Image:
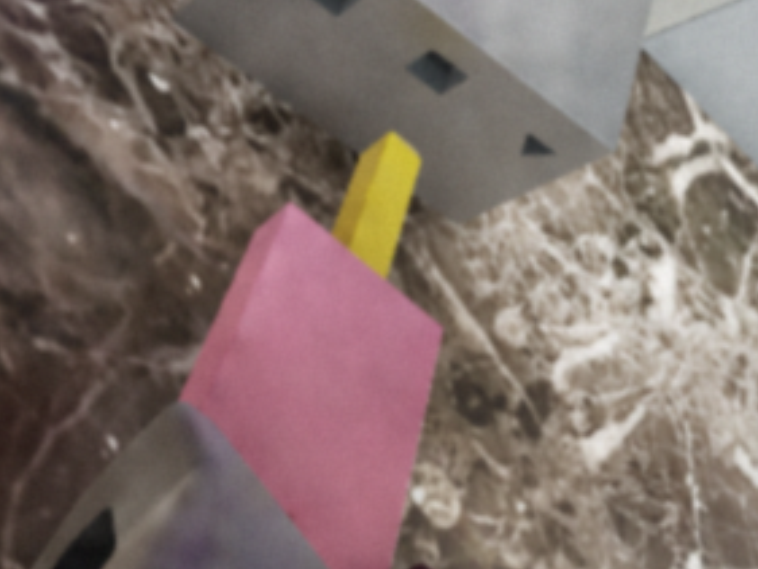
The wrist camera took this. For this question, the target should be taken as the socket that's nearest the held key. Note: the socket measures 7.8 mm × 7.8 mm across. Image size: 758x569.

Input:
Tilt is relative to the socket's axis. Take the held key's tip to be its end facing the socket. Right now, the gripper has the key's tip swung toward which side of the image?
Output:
Left
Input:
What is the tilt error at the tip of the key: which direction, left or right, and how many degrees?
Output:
Left, 2.1°
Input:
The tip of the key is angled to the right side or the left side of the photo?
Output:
It is angled to the left side.
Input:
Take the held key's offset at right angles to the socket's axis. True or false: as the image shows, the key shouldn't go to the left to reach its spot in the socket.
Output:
True
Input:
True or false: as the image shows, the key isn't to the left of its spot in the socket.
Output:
False
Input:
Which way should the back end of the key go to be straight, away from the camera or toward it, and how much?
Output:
Away from the camera, 18.8 degrees.
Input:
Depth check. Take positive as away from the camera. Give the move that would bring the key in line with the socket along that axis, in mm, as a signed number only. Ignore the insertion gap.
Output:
-5.3
